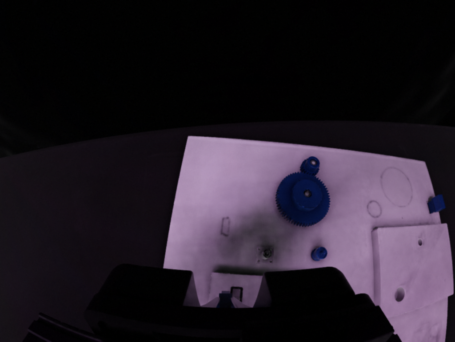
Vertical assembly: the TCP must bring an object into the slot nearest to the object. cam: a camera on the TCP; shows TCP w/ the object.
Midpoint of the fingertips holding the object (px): [224, 301]
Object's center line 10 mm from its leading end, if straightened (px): [225, 303]
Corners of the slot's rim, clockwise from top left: [232, 288], [240, 289], [238, 308], [230, 308]
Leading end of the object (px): [225, 301]

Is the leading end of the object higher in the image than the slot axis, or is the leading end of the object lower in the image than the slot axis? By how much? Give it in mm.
1 mm higher
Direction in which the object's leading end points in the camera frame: [0.01, 0.26, 0.97]

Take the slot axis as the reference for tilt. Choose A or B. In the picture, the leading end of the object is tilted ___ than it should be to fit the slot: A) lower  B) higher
B

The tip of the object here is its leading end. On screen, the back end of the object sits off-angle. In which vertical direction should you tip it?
Up

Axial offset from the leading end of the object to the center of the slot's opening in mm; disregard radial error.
Can't tell exactly from nearly end-on: probably 17 to 40 mm. A look from the side would settle it.
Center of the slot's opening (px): [235, 298]
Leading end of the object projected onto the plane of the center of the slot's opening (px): [226, 298]
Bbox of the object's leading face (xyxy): [221, 290, 229, 312]
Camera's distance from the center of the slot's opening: 21.6 cm
